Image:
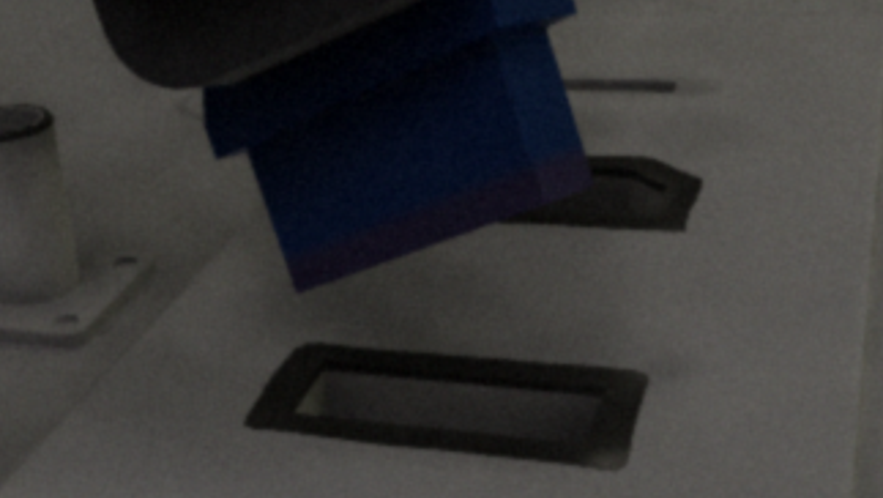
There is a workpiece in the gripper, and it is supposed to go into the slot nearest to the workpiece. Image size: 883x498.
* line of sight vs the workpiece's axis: 90°
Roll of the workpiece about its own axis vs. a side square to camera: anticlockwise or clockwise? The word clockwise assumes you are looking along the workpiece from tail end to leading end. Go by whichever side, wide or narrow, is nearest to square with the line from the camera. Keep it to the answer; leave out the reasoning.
clockwise
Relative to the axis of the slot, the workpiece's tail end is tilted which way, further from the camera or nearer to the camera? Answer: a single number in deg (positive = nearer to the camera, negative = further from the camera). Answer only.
-23
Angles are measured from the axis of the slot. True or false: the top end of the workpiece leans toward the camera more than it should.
False
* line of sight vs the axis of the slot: 61°
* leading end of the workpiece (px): (439, 242)
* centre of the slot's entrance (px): (444, 399)
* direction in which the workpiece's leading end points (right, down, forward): [0.34, 0.93, 0.13]
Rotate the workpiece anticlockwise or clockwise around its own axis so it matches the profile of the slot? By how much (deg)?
13° anticlockwise
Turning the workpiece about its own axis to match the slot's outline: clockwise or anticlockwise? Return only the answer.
anticlockwise
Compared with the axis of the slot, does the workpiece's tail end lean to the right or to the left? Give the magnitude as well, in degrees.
17° left
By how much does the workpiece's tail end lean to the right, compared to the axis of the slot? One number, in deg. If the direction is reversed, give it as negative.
-17
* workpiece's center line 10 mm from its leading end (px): (386, 83)
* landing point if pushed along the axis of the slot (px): (443, 399)
